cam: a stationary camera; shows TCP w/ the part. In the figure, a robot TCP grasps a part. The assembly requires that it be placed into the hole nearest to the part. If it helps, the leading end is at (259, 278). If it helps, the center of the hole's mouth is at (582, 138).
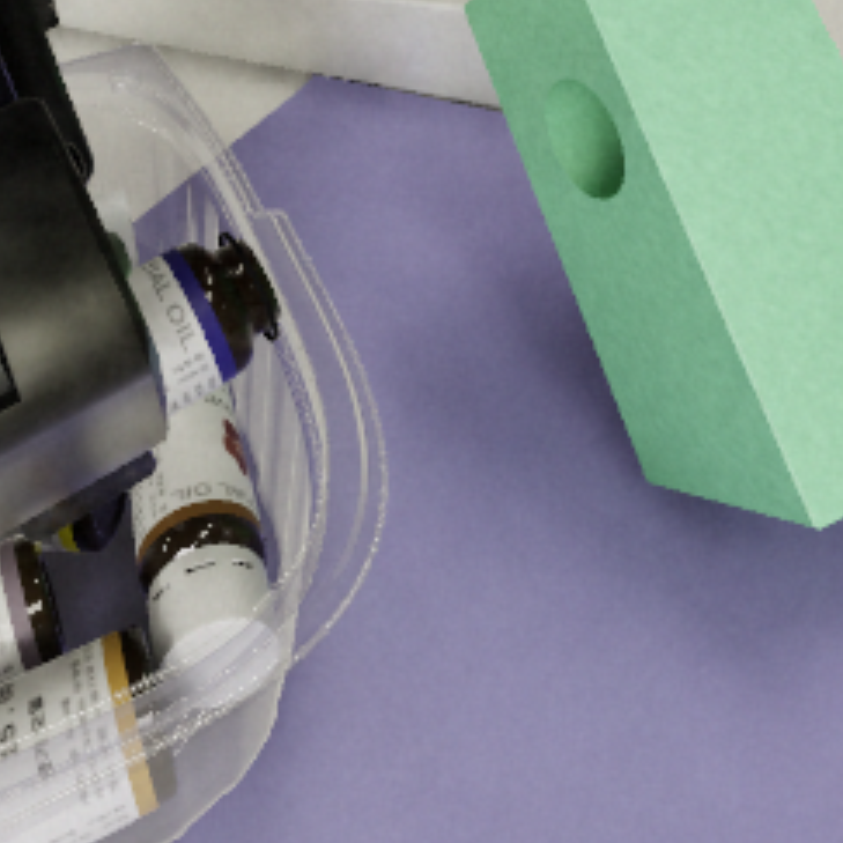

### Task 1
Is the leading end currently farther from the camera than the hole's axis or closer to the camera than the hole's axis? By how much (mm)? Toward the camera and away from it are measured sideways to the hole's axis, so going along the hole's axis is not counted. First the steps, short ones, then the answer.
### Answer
Leading end at (259, 278), hole at (582, 138)
Gap along the axis ≈ 71.5 mm
Pushed straight in, it lands at (595, 165)
Its miss has a component of 1.4 px closer to the camera
Scale that way ≈ 2.65 px/mm
Offset = 1.4 / 2.65 = 0.5 mm
Final answer: 0.5 mm closer
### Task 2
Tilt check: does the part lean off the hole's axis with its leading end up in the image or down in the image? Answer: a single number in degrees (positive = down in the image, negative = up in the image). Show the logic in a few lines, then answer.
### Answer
Leading end at (259, 278)
20 mm back along its center line: (157, 337)
If it were straight, that would be at (149, 316)
The difference has a component of 22.9 px down in the image
At about 6.14 px/mm, that's 22.9 / 6.14 = 3.7 mm
Its rear end leans asin(3.7 / 20) = 11° that way, so its leading end points up in the image
Final answer: -11
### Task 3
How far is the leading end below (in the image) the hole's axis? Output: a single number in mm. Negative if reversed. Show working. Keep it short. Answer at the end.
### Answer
Leading end at (259, 278), hole at (582, 138)
Gap along the axis ≈ 71.5 mm
Pushed straight in, it lands at (595, 165)
Its miss has a component of 29.8 px down in the image
Scale that way ≈ 5.14 px/mm
Offset = 29.8 / 5.14 = 5.8 mm
Final answer: 5.8
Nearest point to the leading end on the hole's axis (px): (249, 246)
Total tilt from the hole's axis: 11°
